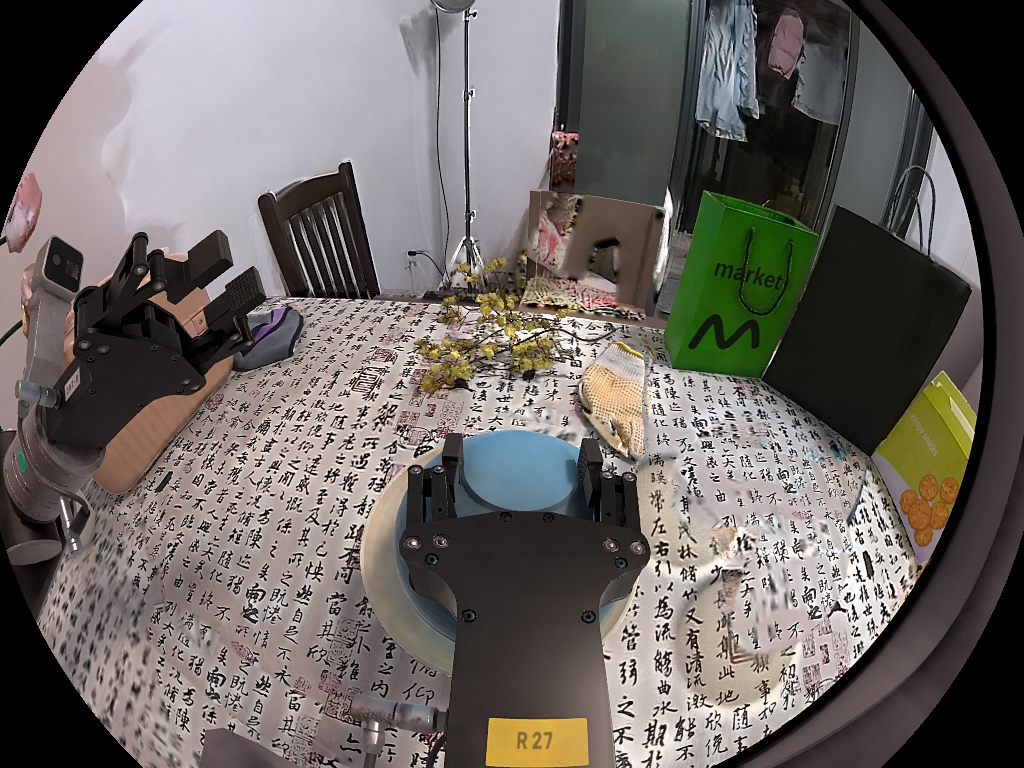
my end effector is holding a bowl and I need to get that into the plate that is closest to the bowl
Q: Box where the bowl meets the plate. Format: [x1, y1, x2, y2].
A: [270, 168, 870, 768]
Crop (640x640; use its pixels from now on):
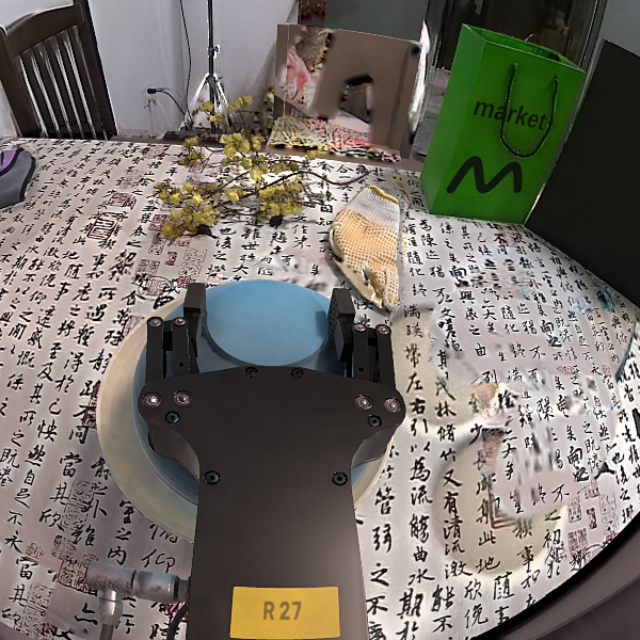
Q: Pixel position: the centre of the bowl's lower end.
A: (259, 403)
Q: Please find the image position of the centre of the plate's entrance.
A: (244, 399)
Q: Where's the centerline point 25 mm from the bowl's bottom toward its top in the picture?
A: (261, 379)
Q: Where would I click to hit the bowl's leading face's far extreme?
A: (260, 318)
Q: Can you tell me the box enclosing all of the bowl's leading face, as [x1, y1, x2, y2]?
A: [134, 318, 380, 521]
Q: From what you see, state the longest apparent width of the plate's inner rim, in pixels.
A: 289
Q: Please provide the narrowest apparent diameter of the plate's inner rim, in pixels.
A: 259
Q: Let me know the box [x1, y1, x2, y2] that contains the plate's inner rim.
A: [101, 286, 390, 546]
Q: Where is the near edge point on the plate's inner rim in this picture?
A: (239, 547)
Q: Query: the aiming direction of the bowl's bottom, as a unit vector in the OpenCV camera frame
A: [-0.05, 0.85, 0.52]
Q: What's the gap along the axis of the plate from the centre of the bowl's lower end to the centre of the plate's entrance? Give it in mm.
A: 17.1 mm
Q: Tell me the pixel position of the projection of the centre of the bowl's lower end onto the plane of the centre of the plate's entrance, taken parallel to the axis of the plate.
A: (258, 413)
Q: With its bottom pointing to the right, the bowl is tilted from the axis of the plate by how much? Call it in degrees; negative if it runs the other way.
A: -1
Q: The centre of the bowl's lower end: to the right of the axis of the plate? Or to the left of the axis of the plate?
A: right
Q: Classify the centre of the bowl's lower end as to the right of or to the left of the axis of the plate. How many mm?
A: 9.1 mm right
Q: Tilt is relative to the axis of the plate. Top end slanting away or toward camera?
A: away
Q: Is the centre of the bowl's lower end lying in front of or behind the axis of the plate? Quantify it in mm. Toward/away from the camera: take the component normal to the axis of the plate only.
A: 10.2 mm in front
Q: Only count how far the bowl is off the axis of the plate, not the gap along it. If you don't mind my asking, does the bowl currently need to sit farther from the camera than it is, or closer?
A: farther
